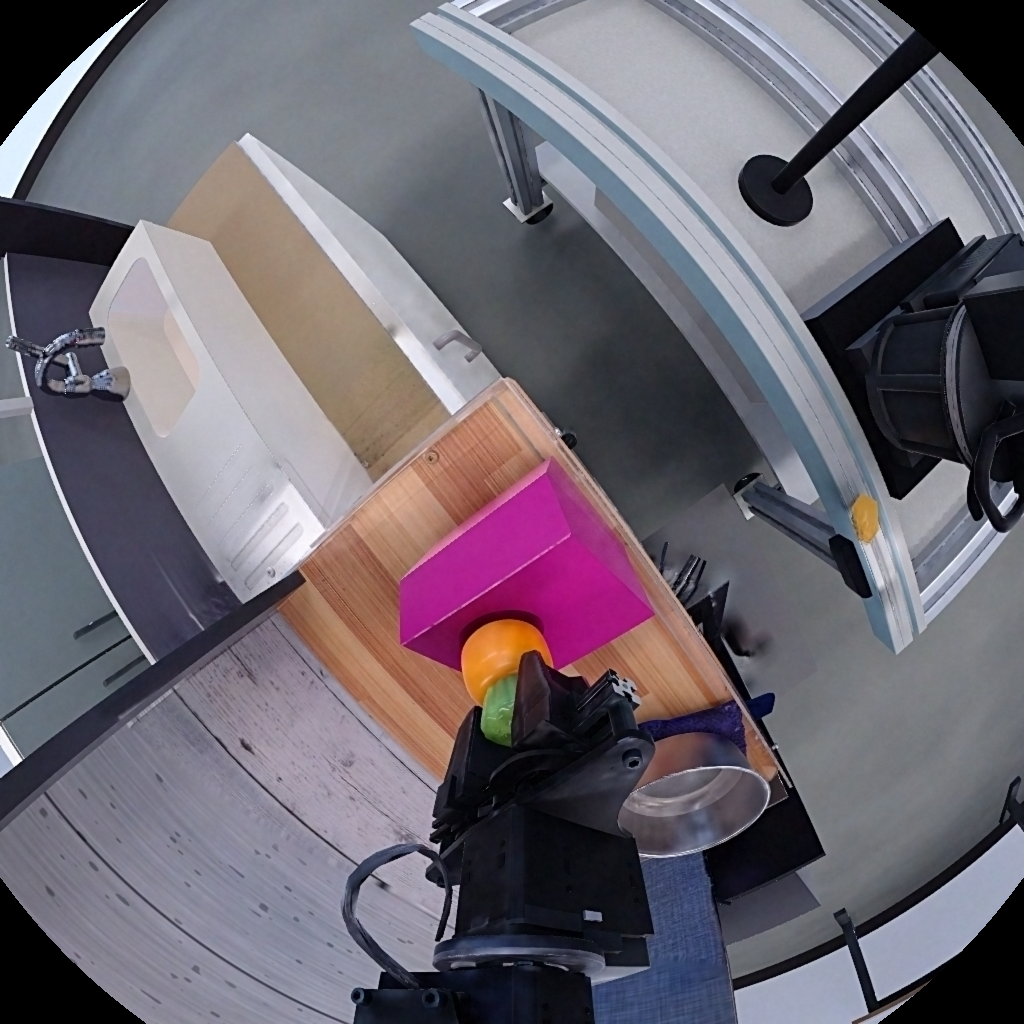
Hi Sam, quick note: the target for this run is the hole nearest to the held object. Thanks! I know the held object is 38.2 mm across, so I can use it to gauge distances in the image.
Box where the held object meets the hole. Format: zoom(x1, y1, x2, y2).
zoom(410, 580, 590, 760)
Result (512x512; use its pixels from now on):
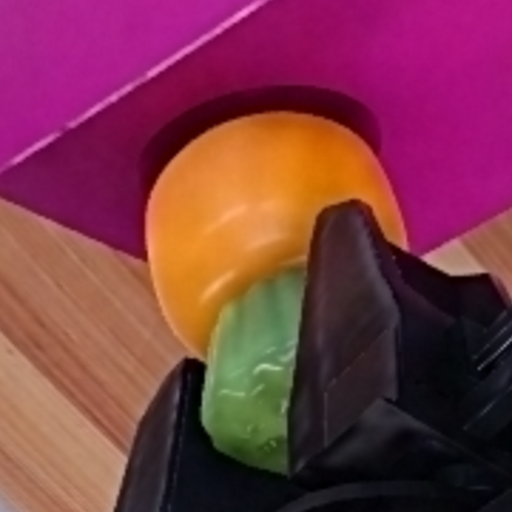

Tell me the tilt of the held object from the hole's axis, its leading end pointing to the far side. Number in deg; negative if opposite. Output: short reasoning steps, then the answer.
If it were straight, the held object would be seen about 59° from end-on
It's seen about 44° from end-on
Its tail end leans 59 - 44 = 15° to the near side, so its leading end points to the far side
Answer: +15

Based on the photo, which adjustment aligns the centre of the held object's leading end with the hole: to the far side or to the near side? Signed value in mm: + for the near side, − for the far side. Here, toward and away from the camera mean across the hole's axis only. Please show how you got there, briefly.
Leading end at (264, 201), hole at (259, 160)
Gap along the axis ≈ 7.3 mm
Pushed straight in, it lands at (256, 163)
Its miss has a component of 2.1 px to the far side
Scale that way ≈ 3.4 px/mm
Offset = 2.1 / 3.4 = 0.6 mm
Answer: +0.6
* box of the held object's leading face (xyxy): [146, 108, 381, 284]
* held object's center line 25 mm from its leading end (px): (296, 319)
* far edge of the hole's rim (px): (271, 221)
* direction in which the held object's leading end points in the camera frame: [-0.20, -0.42, 0.89]
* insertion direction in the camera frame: [-0.18, -0.64, 0.75]
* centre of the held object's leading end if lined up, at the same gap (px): (267, 199)
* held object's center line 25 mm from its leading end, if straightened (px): (293, 344)
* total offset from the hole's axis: 0.8 mm
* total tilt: 15°
